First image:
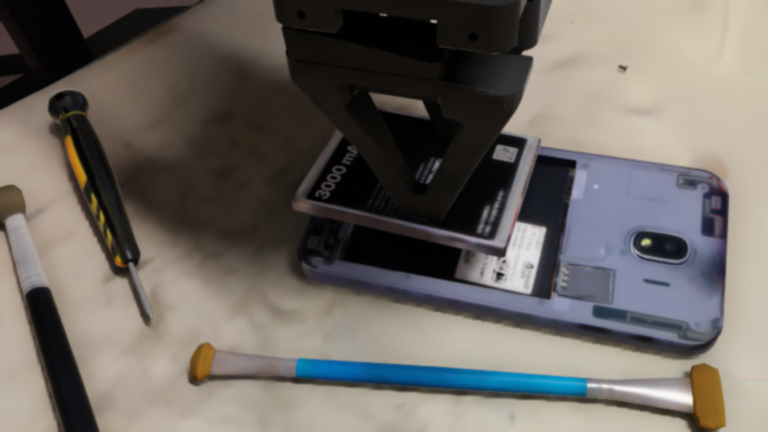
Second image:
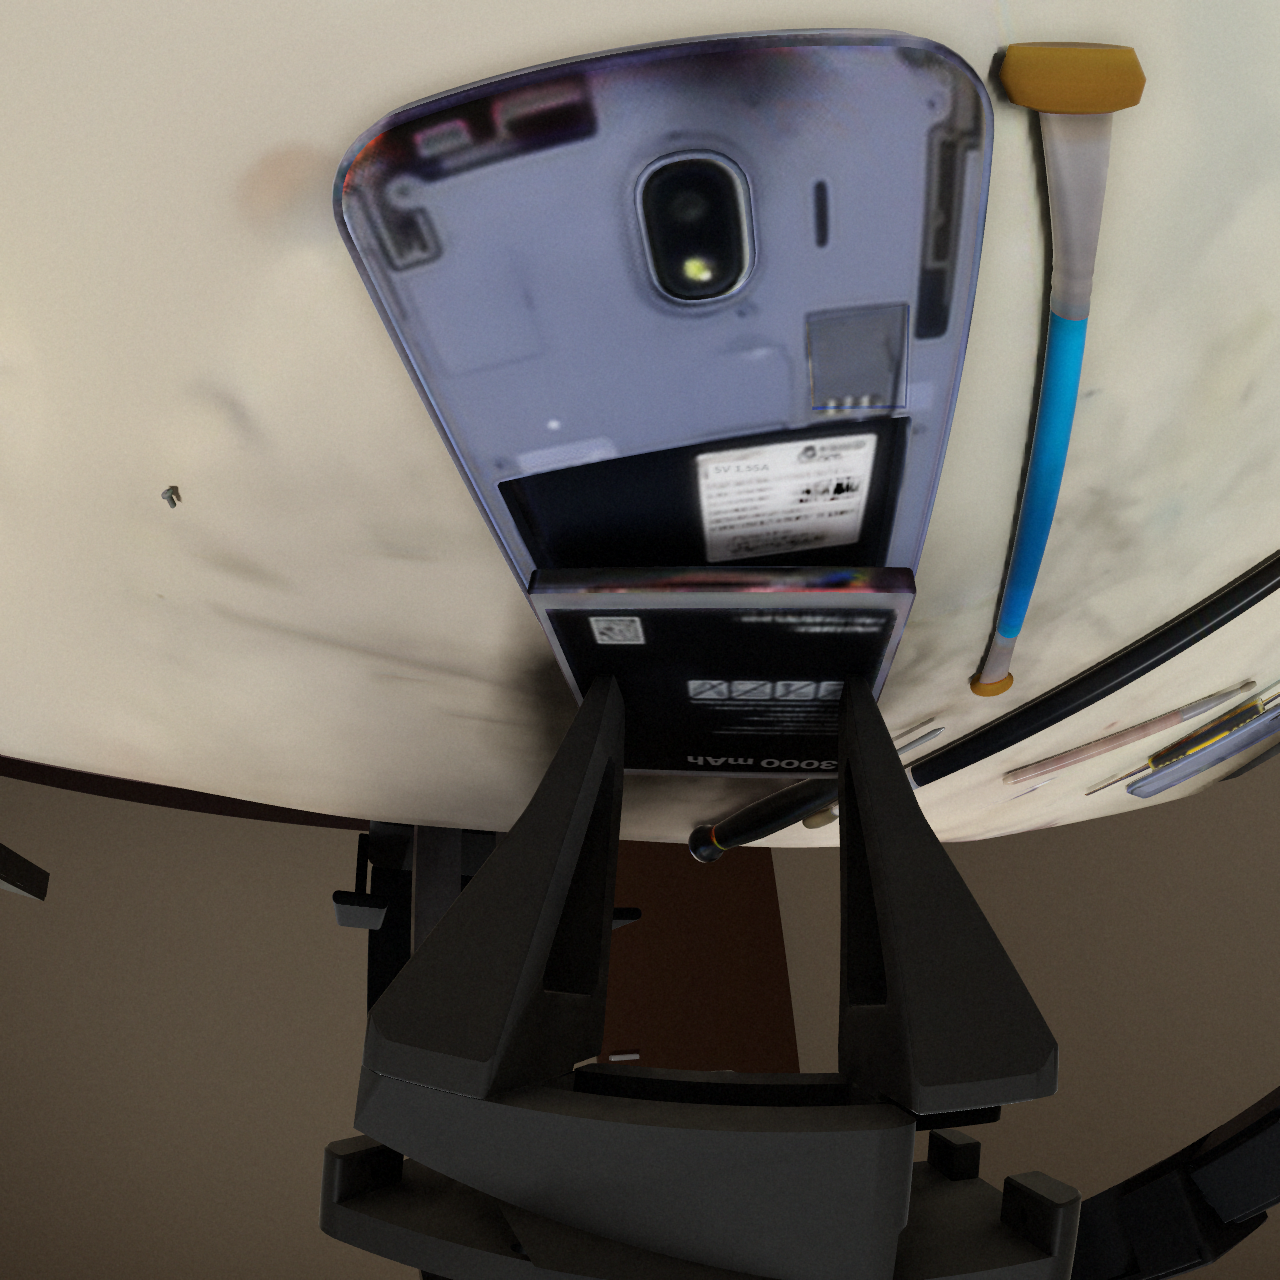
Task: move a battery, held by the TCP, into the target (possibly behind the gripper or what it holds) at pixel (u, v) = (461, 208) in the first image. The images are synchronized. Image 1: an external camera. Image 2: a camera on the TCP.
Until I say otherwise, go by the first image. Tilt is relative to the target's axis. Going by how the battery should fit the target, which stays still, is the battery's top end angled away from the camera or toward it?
The top end is angled 8 degrees away from the camera.
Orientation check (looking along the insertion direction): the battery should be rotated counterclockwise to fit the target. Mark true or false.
True
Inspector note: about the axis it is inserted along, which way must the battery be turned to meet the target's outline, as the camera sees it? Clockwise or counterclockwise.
counterclockwise
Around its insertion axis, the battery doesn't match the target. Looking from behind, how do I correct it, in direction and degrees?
Counter-clockwise by 2°
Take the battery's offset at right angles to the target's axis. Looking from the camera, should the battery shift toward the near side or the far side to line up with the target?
Near side
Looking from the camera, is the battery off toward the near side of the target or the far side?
Far side
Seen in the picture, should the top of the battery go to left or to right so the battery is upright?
left
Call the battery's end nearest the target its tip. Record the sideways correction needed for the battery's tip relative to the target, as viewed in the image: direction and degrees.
Right, 4°
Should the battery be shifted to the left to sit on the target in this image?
No
